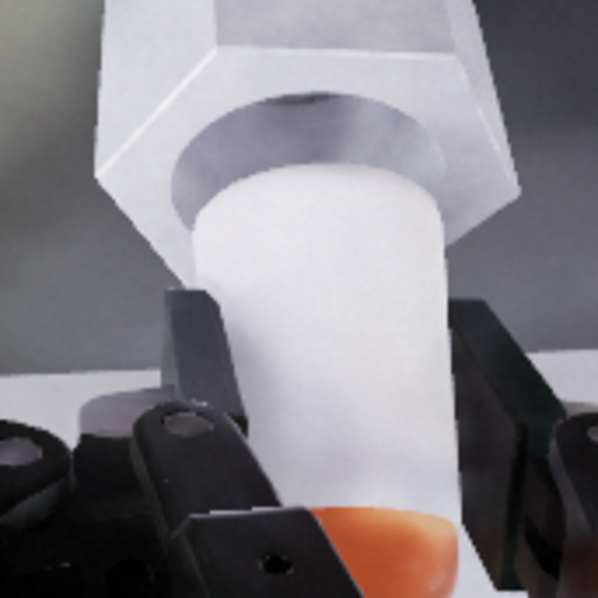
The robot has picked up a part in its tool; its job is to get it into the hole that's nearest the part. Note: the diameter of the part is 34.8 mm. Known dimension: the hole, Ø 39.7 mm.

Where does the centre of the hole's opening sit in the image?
[305, 187]
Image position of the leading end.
[313, 212]
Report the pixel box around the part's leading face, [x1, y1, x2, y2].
[197, 156, 432, 258]
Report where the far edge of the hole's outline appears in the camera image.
[313, 268]
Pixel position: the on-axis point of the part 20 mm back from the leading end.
[324, 342]
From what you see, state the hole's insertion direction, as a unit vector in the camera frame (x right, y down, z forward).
[0.07, -0.76, 0.65]
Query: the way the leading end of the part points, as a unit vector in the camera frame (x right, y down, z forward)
[0.03, -0.89, 0.46]
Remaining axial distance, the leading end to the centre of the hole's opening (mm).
4.4 mm
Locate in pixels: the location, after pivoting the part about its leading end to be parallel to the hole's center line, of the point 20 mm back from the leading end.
[324, 326]
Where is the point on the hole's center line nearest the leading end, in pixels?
[307, 210]
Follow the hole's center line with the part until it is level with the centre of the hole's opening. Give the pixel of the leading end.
[311, 189]
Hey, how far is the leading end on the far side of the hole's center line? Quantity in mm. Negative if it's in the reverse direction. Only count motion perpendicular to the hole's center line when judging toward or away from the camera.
+0.4
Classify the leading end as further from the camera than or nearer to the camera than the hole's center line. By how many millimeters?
0.4 mm further
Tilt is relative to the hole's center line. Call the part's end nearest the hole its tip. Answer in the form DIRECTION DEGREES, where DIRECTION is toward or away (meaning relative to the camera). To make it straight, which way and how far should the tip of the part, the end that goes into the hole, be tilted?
away 13
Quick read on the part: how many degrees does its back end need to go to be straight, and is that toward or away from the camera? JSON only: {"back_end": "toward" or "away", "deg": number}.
{"back_end": "toward", "deg": 13}
